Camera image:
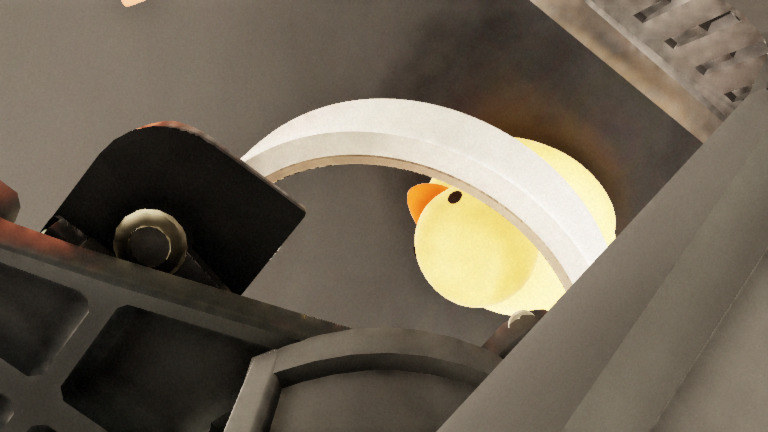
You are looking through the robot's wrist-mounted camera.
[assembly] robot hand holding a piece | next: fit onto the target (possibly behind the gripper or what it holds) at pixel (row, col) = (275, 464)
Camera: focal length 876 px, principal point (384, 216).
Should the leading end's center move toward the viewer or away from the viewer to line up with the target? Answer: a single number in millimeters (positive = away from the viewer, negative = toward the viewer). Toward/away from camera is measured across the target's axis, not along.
-7.0
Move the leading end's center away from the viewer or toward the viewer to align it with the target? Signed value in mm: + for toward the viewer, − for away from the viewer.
7.0
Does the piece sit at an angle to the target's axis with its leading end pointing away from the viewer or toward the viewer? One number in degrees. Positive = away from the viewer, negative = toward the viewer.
1
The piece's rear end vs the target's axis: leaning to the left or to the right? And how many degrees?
0 degrees
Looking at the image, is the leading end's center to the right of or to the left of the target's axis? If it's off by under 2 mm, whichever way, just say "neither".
Left
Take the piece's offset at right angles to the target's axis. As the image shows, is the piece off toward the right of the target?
No
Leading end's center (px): (401, 299)
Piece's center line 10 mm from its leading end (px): (390, 324)
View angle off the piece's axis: 34 degrees
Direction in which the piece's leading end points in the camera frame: [0.26, -0.43, 0.87]
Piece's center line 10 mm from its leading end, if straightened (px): (389, 324)
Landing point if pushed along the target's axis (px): (410, 281)
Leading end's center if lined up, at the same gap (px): (457, 293)
